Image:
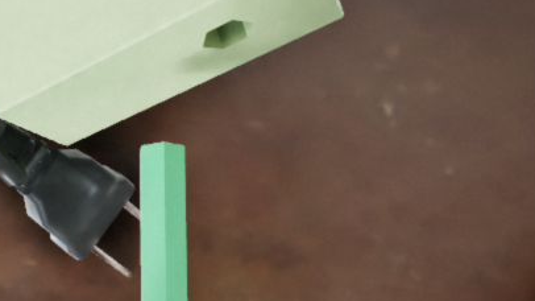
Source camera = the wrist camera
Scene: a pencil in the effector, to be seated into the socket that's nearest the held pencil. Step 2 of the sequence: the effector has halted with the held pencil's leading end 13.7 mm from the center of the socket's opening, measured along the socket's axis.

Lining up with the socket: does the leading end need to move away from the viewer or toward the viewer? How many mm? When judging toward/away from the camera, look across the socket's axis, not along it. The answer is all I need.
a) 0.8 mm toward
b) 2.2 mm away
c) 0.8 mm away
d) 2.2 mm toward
d
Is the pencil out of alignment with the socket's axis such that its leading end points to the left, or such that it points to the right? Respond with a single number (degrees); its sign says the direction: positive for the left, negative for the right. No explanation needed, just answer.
-15.2
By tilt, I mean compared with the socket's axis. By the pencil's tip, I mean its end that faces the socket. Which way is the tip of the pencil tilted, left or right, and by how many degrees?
Right, 15.2 degrees
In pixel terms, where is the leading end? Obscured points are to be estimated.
(161, 148)
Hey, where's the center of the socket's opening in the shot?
(227, 34)
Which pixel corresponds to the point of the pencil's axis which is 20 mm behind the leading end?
(163, 272)
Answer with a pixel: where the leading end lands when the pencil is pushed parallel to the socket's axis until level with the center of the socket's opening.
(139, 72)
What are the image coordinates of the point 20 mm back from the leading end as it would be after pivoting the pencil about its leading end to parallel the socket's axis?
(196, 266)
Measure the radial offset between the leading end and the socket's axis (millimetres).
15.3 mm
